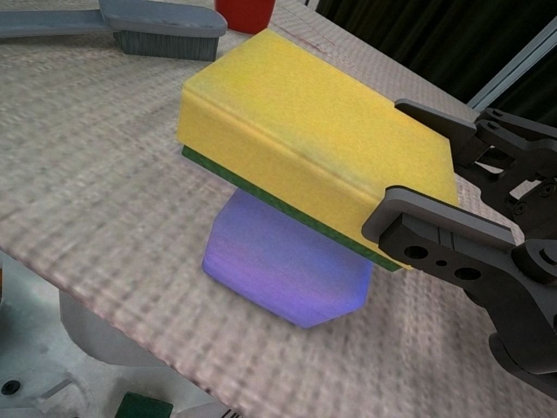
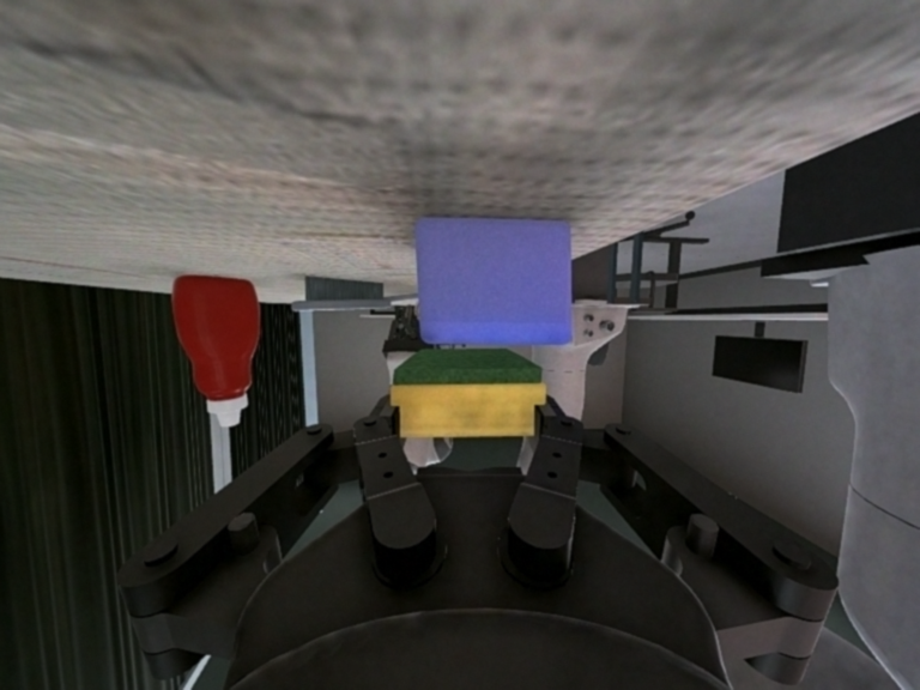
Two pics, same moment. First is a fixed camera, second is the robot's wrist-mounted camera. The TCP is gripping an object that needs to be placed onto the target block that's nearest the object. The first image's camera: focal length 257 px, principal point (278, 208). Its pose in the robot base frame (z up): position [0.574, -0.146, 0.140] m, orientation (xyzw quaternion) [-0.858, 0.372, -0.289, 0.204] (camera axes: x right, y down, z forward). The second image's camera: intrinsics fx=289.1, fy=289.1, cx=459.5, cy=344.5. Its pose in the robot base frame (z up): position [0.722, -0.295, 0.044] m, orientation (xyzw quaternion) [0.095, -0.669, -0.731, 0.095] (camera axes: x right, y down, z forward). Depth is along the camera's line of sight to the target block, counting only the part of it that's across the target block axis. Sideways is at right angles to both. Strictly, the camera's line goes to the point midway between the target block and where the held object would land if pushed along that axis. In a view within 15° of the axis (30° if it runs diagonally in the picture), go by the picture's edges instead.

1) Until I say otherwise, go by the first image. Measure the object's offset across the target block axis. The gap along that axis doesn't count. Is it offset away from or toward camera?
Away
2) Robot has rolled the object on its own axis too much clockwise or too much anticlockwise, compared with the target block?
anticlockwise
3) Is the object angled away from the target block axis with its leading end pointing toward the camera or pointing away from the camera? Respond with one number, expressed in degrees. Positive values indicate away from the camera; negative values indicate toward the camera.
+1
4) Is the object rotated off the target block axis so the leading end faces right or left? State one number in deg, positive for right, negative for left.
-1
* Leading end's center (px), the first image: (310, 166)
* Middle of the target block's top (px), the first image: (314, 208)
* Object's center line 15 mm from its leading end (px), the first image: (326, 142)
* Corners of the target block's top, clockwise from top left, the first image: (279, 137), (384, 199), (365, 311), (212, 220)
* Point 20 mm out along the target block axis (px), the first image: (336, 180)
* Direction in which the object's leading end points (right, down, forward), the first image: [-0.34, 0.54, 0.76]
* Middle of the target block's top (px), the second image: (489, 340)
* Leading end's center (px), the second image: (465, 355)
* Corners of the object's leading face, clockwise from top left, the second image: (391, 369), (420, 349), (507, 348), (544, 367)
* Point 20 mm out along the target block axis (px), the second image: (488, 375)
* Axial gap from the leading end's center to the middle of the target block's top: 10.3 mm
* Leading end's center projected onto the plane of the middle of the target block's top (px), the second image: (465, 338)
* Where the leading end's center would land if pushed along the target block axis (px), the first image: (301, 180)
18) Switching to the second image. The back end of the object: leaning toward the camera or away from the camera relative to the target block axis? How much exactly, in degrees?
0 degrees
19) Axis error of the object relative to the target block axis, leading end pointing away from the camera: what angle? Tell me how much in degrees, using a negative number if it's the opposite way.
0
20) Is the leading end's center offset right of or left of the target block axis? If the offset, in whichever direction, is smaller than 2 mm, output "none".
Left
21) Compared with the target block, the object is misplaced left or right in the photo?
Left
